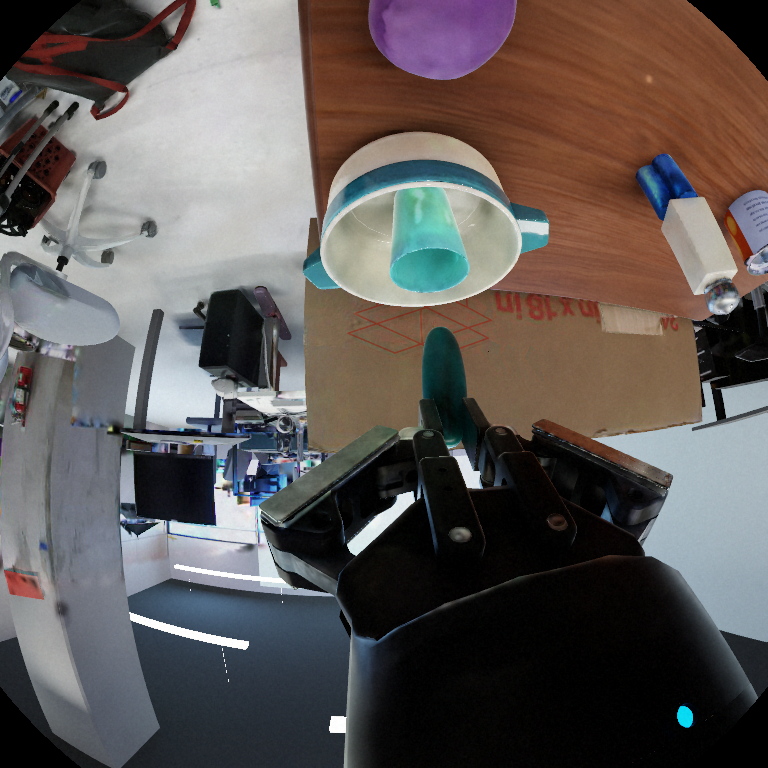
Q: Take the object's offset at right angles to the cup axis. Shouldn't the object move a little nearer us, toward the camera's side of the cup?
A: Yes
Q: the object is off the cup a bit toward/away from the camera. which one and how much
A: away, 12.0 mm
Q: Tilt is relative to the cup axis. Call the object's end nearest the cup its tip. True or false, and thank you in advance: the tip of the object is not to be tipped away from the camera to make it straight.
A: True
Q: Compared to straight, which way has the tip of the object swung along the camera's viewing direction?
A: Away from the camera
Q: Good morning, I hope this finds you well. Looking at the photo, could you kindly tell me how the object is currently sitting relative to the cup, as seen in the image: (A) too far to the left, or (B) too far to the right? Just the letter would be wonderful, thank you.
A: B
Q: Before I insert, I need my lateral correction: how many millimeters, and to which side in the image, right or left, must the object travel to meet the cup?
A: 2.0 mm, left
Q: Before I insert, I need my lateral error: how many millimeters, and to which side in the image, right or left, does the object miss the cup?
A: 2.0 mm, right
